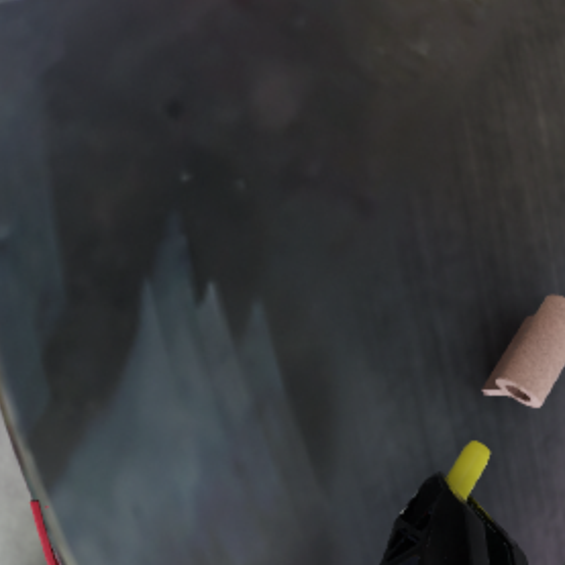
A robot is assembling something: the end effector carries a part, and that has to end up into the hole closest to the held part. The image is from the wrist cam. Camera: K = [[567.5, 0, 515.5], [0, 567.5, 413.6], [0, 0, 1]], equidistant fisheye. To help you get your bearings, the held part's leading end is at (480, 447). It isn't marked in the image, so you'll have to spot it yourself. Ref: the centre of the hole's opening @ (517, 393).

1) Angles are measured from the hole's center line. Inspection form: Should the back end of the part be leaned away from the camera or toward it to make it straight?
The back end should be leaned 10° away from the camera.

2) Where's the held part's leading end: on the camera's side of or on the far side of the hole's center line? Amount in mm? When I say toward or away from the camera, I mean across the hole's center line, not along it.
Can't tell exactly from this view: somewhere between 6 mm to the camera's side and 5 mm to the far side. I'd look again from closer, or from another side.

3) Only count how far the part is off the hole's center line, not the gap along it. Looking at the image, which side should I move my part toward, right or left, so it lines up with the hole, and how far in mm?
Right, 1 mm

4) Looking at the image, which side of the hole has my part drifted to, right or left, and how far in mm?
Left, 1 mm

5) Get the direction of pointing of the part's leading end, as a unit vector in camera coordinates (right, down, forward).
[0.47, -0.80, 0.38]

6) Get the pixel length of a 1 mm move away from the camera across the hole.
0.8

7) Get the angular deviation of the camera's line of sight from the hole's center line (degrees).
75°

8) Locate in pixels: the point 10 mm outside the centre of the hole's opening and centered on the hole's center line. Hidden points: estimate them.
(501, 420)

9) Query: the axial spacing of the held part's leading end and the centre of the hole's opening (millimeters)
21 mm

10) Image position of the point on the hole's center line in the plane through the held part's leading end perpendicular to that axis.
(483, 450)

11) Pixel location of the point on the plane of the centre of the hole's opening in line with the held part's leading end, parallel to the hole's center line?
(515, 389)
